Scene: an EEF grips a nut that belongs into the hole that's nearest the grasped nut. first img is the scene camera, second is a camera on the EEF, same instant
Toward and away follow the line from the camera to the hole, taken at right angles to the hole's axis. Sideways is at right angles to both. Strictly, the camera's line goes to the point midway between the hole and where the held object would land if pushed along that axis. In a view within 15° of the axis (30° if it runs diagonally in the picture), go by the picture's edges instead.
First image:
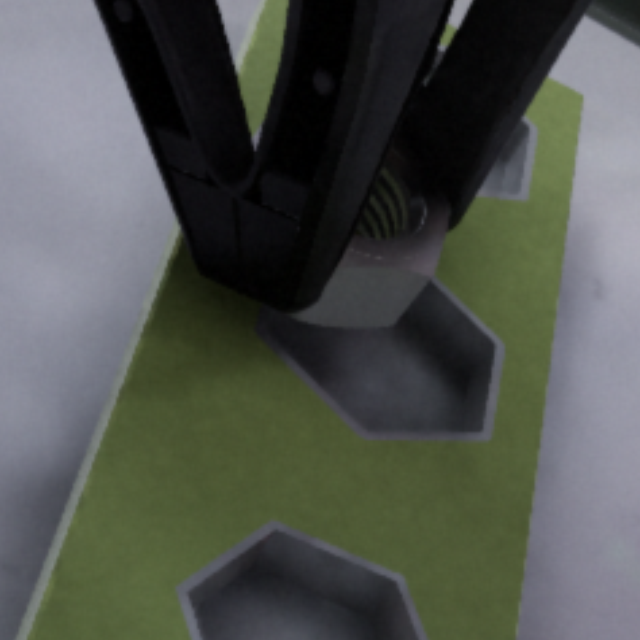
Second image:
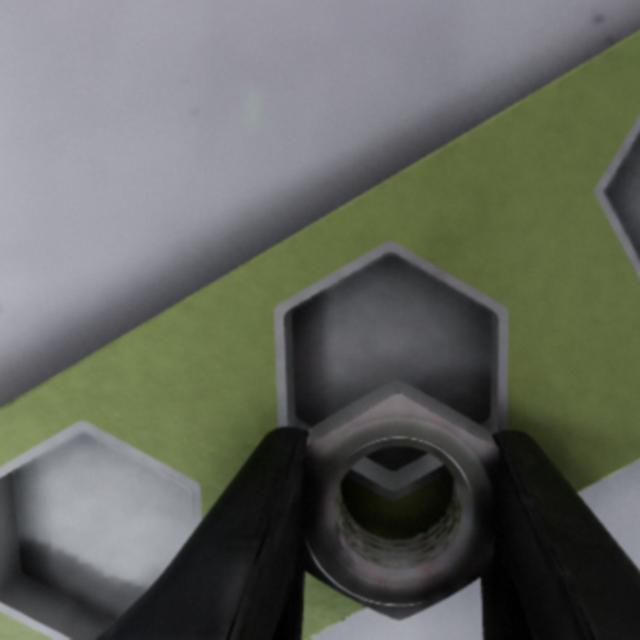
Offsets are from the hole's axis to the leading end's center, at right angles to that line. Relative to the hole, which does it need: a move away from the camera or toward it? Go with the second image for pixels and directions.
toward
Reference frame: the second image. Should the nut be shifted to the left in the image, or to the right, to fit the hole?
It should be shifted to the left.
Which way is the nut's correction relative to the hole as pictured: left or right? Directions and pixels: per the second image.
Left
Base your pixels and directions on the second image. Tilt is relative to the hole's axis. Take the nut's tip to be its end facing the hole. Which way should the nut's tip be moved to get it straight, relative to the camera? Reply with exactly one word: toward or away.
toward
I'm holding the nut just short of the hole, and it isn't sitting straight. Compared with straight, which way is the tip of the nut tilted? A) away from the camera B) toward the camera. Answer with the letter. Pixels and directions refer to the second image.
A
